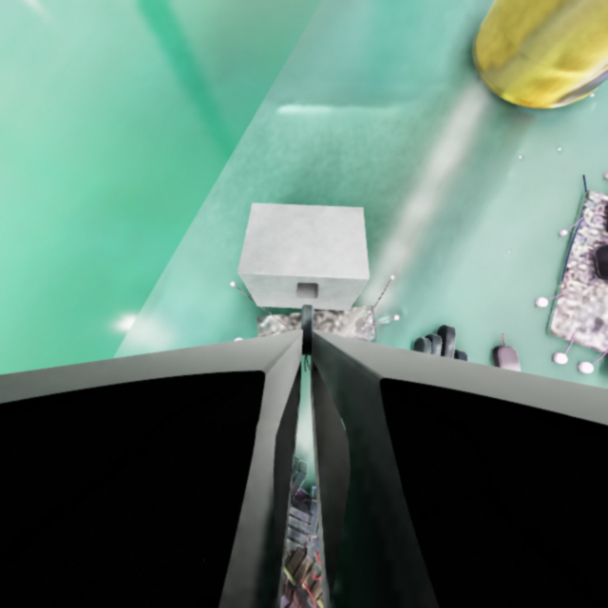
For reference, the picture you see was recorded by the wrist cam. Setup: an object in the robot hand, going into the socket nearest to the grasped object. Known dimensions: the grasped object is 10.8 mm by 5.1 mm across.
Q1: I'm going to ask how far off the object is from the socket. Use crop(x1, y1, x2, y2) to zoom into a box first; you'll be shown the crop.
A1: crop(260, 250, 400, 390)
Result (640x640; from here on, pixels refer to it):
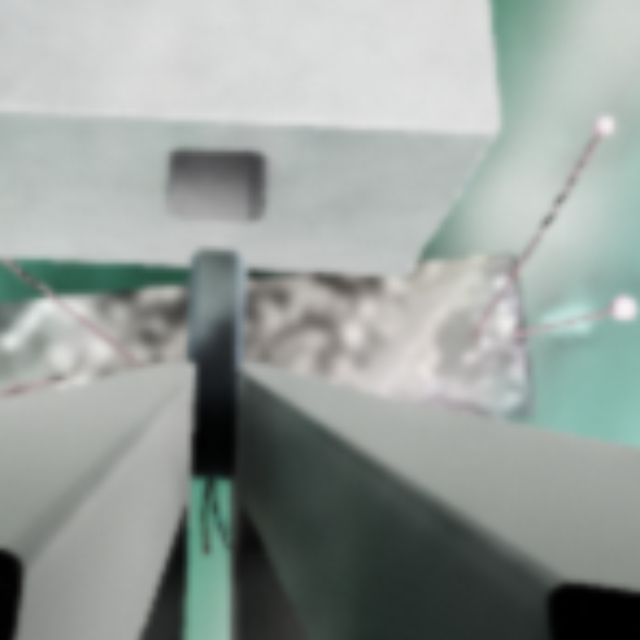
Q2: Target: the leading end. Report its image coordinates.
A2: (218, 248)
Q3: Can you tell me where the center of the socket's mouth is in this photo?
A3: (216, 189)
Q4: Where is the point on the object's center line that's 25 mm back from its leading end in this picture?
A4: (209, 515)
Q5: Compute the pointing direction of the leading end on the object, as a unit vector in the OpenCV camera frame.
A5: [0.03, -0.99, 0.10]
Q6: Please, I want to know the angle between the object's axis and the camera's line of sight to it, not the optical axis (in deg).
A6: 84.4°
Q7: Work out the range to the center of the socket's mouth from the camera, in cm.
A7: 9.0 cm
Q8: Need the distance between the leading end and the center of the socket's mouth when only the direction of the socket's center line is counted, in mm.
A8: 7.3 mm
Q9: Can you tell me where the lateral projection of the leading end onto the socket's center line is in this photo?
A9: (212, 256)
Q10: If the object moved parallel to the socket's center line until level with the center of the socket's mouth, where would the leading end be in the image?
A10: (221, 180)
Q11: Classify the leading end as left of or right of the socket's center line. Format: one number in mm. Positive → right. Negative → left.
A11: +0.5
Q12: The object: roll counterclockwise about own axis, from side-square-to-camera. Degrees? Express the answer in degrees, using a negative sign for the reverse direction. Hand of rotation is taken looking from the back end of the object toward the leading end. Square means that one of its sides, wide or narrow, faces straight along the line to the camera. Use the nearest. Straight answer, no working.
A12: -0.7
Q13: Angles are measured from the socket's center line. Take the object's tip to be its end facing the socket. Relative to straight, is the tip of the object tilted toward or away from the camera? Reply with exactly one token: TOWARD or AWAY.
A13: TOWARD
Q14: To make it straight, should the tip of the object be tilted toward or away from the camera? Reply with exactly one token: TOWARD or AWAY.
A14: AWAY
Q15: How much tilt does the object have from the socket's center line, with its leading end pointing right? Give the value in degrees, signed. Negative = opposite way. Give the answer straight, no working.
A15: -0.9
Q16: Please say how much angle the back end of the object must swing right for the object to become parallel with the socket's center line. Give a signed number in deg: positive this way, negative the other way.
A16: -0.9
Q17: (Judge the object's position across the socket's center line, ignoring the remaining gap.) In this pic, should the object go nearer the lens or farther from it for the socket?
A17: Farther
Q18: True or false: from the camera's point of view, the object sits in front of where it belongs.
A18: True
